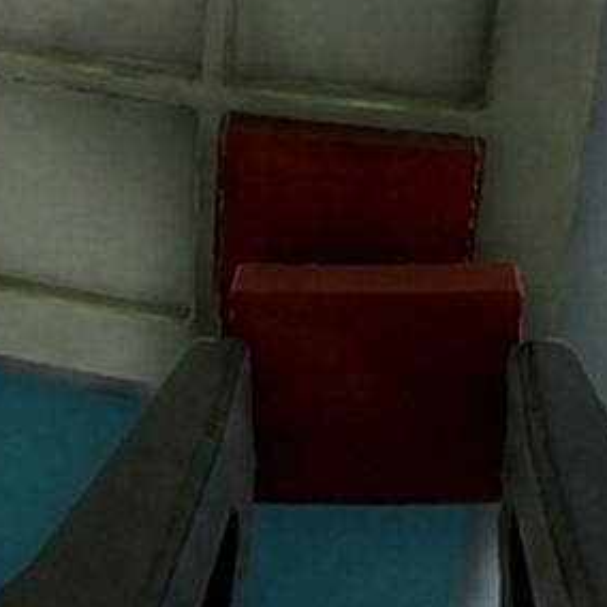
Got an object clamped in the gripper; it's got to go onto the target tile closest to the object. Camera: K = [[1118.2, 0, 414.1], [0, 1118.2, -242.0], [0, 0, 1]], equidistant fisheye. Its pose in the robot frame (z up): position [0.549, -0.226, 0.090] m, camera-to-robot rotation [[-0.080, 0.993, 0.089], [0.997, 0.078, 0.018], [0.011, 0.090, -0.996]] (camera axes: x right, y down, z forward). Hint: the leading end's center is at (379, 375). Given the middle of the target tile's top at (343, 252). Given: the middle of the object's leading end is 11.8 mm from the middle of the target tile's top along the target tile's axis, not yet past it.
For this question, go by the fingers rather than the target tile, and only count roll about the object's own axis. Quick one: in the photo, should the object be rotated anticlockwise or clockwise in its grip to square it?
It should be rotated clockwise in its grip.
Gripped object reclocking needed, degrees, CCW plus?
-2°
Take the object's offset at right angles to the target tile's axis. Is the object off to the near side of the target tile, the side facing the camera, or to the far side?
far
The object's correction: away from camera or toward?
Toward the camera.
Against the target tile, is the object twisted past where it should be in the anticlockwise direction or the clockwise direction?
anticlockwise
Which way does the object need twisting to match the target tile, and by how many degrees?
Clockwise, 5°
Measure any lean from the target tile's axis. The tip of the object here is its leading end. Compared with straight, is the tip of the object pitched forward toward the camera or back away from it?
The tip is pitched back away from the camera.
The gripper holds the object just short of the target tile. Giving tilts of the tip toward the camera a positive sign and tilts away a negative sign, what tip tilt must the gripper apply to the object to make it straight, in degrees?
+2°
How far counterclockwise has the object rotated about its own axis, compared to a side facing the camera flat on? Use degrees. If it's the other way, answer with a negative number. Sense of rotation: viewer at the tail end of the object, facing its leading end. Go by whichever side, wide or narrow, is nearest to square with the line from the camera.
2
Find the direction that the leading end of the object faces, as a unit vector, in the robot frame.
[0.03, 0.00, -1.00]
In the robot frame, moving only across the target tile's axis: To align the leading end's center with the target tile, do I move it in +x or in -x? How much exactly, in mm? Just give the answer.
-x, 7 mm
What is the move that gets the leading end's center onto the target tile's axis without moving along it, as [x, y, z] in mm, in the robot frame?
[-6.7, -4.2, 0.0]
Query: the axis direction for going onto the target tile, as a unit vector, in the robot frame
[0.00, 0.00, -1.00]
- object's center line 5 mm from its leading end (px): (378, 405)
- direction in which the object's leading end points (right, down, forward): [-0.02, -0.06, 1.00]
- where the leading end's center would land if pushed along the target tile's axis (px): (381, 309)
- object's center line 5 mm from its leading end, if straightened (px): (378, 406)
